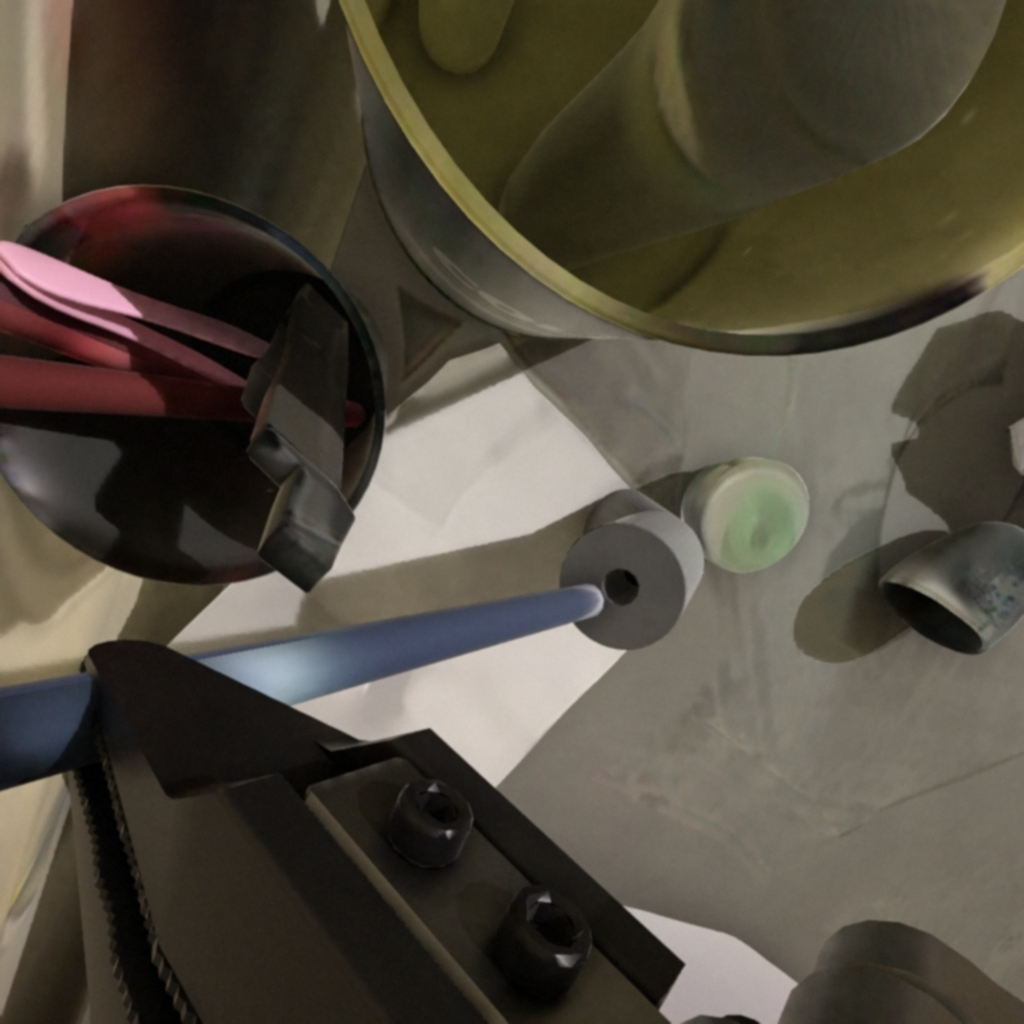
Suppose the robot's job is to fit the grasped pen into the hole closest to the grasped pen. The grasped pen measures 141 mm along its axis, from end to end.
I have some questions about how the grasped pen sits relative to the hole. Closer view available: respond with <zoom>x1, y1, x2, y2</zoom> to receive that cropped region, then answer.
<zoom>520, 490, 700, 670</zoom>
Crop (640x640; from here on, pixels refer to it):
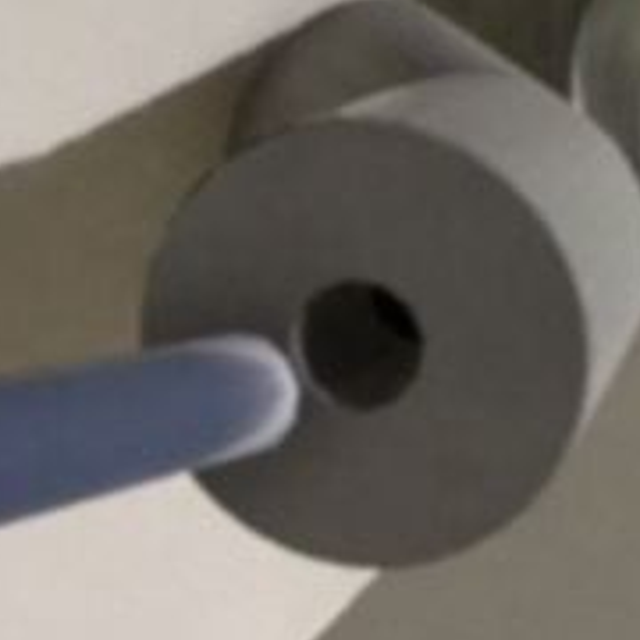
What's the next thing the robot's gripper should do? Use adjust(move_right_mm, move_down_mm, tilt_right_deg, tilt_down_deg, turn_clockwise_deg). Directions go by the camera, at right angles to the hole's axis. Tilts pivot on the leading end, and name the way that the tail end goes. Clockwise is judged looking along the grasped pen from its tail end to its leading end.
adjust(7.7, -3.7, 9, 5, 0)
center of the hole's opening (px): [356, 345]
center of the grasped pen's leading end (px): [246, 392]
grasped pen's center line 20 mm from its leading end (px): [126, 420]
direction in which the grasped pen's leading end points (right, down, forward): [0.50, 0.03, 0.87]
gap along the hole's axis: 1.6 mm
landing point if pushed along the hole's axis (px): [251, 388]
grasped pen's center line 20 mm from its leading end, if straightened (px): [170, 450]
